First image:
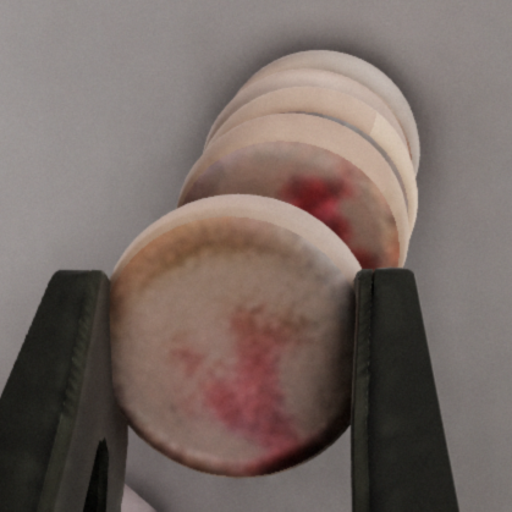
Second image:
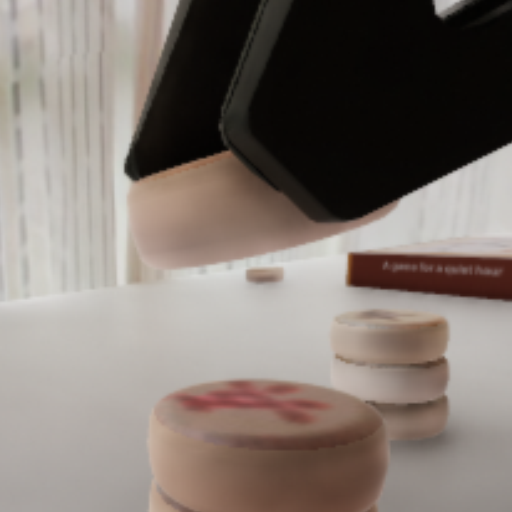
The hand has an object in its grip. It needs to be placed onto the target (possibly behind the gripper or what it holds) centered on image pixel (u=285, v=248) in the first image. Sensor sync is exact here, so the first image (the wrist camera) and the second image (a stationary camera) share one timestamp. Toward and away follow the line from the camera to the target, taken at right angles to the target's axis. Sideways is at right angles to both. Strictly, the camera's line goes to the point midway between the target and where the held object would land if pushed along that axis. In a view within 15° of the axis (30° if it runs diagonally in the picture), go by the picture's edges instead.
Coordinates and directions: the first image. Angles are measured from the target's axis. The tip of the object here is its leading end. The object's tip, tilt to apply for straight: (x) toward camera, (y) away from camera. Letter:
x
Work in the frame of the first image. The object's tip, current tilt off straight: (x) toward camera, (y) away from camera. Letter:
y
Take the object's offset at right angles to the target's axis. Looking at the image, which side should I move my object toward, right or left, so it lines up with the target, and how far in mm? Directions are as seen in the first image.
Right, 2.1 mm
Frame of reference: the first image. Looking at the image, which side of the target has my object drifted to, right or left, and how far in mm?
Left, 2.1 mm
